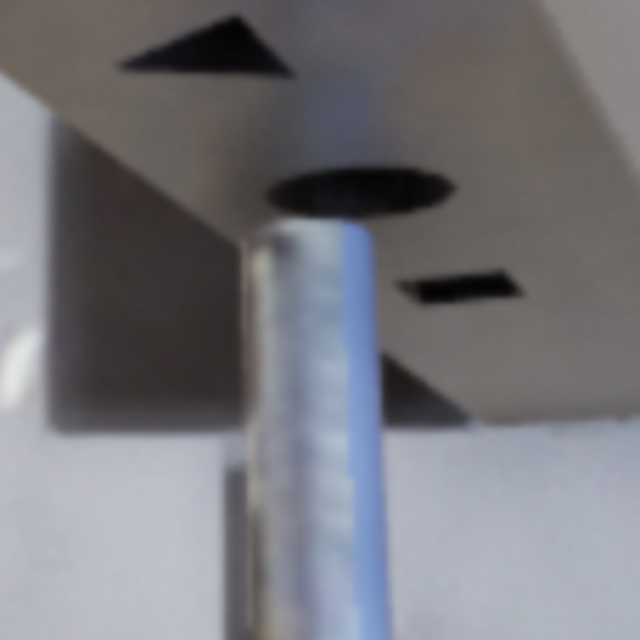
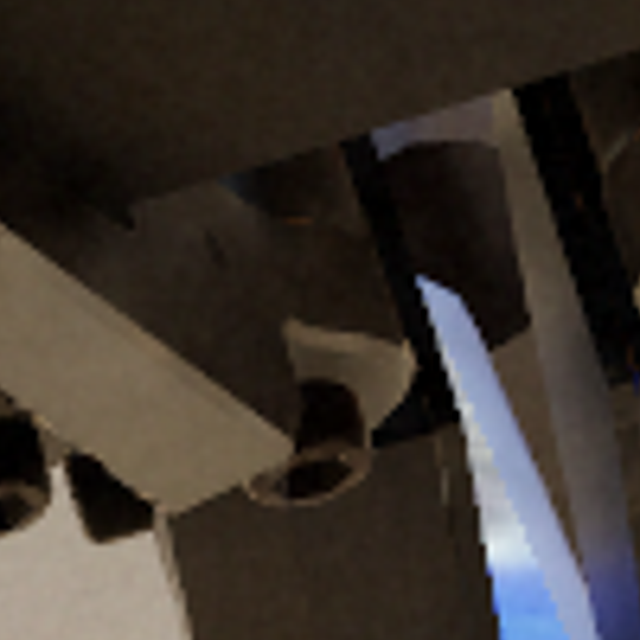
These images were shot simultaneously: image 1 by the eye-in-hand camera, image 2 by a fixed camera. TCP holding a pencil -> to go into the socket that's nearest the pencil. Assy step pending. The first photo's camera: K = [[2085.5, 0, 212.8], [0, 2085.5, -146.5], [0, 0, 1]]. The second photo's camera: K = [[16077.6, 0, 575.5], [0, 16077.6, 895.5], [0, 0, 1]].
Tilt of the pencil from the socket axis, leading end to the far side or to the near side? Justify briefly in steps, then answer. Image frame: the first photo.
If it were straight, the pencil would be seen about 76° from end-on
It's seen about 71° from end-on
Its tail end leans 76 - 71 = 5° to the near side, so its leading end points to the far side
Final answer: Far side
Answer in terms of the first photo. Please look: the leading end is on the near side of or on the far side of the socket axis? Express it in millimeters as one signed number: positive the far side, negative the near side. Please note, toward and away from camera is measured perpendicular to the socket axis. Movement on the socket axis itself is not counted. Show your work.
The first photo: leading end at (307, 240), socket at (359, 193)
The second photo: leading end at (389, 355), socket at (437, 254)
Let g be the gap along the axis, d the offset away from the first photo's camera, and s the offset to the right in the first photo
s ≈ -3.4 mm
In the first photo it looks 2.8 mm out along the axis: 0.96 g + 0.27 d = 2.8
In the second photo it looks 3.4 mm out along the axis: 0.54 g + 0.83 d + 0.11 s = 3.4
Solving: g = 2.0 mm, d = 3.2 mm
Final answer: 3.2
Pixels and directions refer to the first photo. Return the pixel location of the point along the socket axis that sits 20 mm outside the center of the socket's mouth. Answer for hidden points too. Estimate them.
(378, 523)
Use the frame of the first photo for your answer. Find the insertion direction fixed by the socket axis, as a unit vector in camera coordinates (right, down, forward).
[-0.03, -0.91, 0.42]
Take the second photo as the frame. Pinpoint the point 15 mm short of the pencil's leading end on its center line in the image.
(449, 502)
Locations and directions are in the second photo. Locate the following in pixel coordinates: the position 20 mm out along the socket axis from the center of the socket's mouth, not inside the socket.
(531, 479)
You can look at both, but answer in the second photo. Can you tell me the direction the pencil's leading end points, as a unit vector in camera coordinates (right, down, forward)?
[-0.19, -0.47, 0.86]
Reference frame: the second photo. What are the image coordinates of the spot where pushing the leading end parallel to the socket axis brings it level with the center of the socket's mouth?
(379, 332)
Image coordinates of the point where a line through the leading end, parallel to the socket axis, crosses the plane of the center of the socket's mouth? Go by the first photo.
(306, 209)
